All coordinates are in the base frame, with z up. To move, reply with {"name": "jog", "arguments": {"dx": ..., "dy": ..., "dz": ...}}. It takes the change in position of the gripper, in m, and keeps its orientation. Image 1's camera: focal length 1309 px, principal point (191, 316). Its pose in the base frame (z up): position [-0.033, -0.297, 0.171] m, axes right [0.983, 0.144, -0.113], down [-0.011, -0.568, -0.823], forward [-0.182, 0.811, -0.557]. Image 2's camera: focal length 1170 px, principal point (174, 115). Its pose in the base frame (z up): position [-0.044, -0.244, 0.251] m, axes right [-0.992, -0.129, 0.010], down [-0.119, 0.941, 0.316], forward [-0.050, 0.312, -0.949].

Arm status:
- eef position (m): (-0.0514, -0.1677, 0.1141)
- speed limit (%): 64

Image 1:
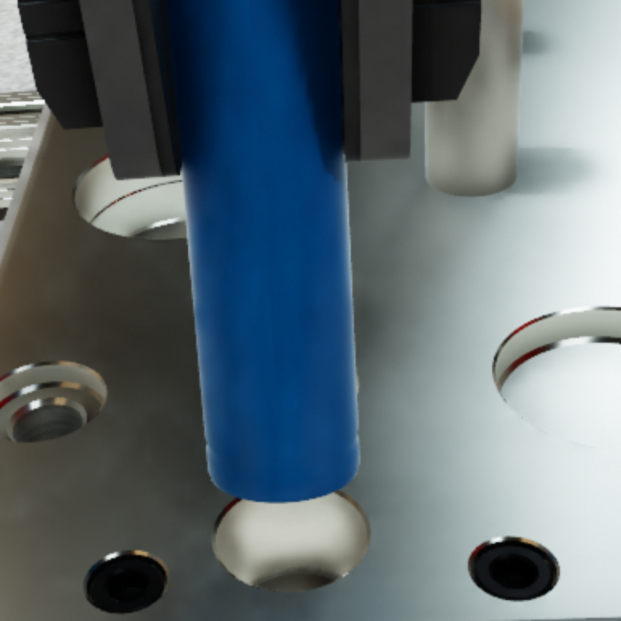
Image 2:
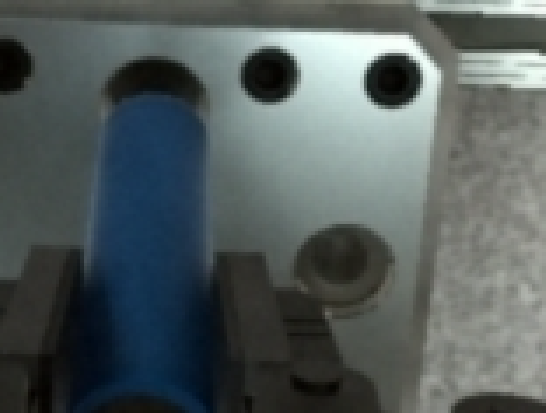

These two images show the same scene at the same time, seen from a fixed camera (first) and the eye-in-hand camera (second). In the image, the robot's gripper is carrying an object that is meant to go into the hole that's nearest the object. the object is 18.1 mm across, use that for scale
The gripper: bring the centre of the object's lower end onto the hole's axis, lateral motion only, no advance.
{"name": "jog", "arguments": {"dx": 0.0003, "dy": -0.0020, "dz": 0.0000}}
